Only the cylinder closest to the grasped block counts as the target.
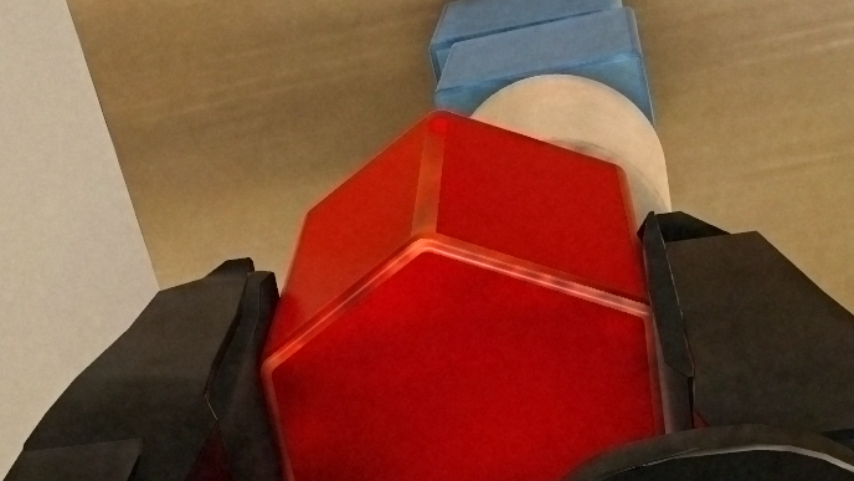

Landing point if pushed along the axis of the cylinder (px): (476, 262)
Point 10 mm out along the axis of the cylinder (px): (550, 288)
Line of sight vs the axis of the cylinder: 22°
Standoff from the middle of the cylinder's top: 3 mm
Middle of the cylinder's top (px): (552, 255)

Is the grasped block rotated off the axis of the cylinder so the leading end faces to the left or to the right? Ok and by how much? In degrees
Left, 3°

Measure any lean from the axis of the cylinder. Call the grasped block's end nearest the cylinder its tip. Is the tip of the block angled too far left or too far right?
Too far left
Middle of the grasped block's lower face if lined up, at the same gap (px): (552, 265)
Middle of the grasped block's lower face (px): (474, 273)

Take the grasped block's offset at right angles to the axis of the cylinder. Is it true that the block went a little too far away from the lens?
Yes

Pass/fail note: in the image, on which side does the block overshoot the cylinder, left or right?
Left
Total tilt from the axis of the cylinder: 3°
